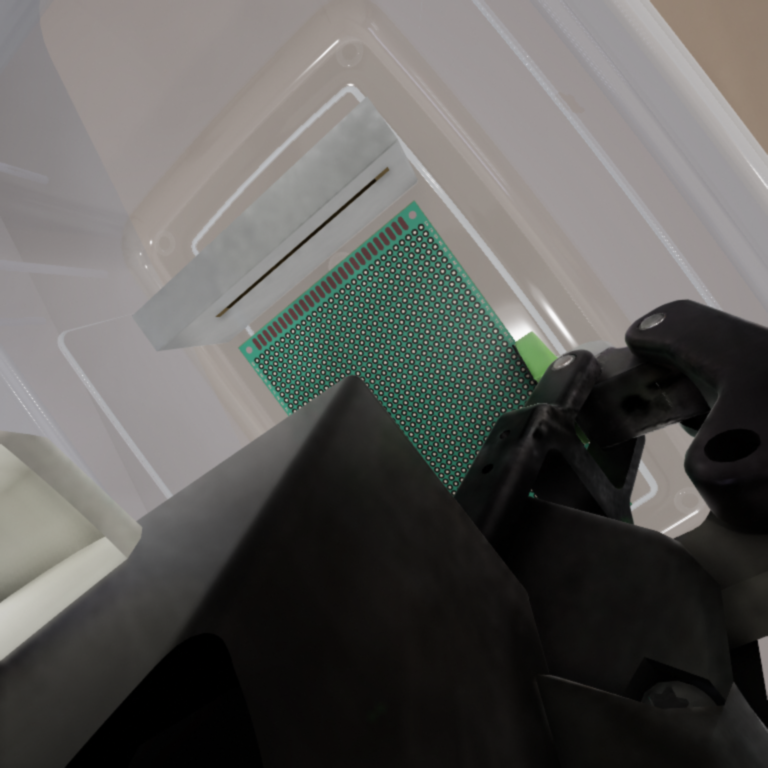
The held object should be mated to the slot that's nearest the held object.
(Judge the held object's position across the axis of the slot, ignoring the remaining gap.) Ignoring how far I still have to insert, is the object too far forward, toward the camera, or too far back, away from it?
It's too far forward.

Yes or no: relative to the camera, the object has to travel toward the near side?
No

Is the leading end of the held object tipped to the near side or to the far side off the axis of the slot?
Near side

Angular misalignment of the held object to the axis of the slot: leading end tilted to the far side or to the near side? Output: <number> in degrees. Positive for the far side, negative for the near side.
-2

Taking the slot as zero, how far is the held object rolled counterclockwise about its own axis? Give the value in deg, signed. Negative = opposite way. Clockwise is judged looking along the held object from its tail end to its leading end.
1

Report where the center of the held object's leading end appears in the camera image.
(320, 279)

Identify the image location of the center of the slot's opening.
(297, 247)

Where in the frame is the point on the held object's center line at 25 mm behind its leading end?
(363, 338)

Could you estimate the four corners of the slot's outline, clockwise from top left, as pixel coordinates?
(225, 308), (374, 178), (376, 180), (229, 308)

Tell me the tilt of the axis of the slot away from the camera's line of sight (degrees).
71

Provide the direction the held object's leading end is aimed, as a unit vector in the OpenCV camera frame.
[-0.59, -0.81, -0.03]

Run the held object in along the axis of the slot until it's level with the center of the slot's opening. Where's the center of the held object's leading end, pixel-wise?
(278, 220)

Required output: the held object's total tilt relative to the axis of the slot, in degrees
2
